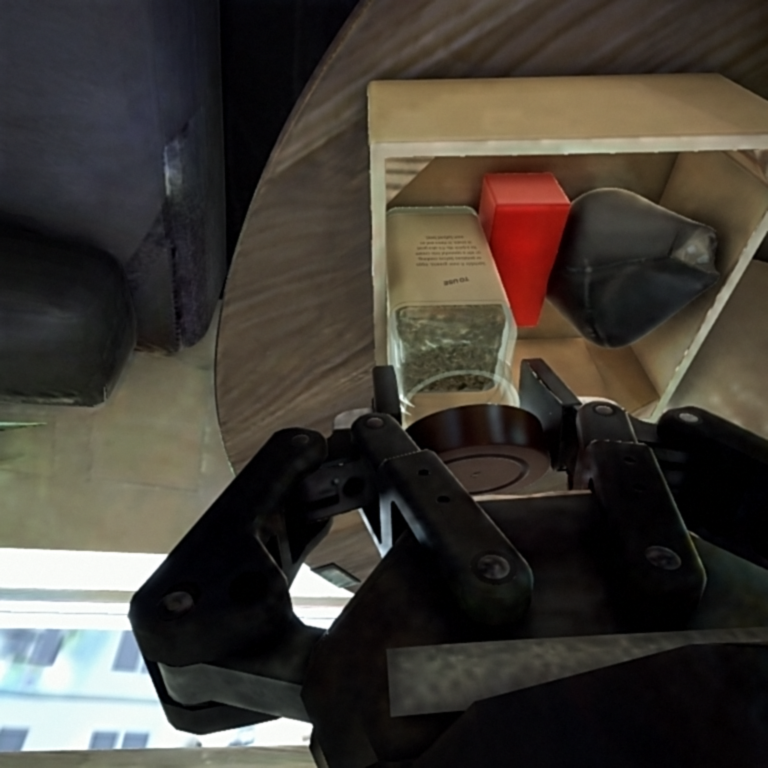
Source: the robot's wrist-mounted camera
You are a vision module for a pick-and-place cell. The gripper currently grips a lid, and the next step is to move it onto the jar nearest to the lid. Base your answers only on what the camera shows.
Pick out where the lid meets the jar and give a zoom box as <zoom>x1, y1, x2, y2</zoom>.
<zoom>370, 300, 600, 530</zoom>
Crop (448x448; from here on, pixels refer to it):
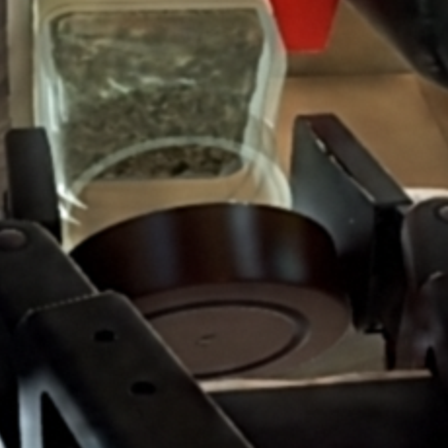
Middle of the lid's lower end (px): (192, 270)
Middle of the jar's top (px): (173, 220)
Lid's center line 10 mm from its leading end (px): (202, 329)
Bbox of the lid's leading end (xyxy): [54, 201, 334, 325]
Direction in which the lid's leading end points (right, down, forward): [-0.05, -0.84, 0.54]
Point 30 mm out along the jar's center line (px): (203, 378)
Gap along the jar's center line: 8.8 mm
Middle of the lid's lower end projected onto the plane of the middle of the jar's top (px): (184, 229)

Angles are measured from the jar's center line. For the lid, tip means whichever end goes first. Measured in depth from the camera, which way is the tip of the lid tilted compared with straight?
Toward the camera

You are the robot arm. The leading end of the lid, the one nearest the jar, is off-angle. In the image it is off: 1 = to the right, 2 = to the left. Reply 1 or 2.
1

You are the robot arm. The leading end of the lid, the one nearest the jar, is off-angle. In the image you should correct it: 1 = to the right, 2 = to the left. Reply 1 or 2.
2

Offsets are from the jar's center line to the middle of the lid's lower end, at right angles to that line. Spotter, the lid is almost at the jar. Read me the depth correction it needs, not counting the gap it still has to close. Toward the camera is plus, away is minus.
+2.8 mm

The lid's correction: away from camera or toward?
Toward the camera.
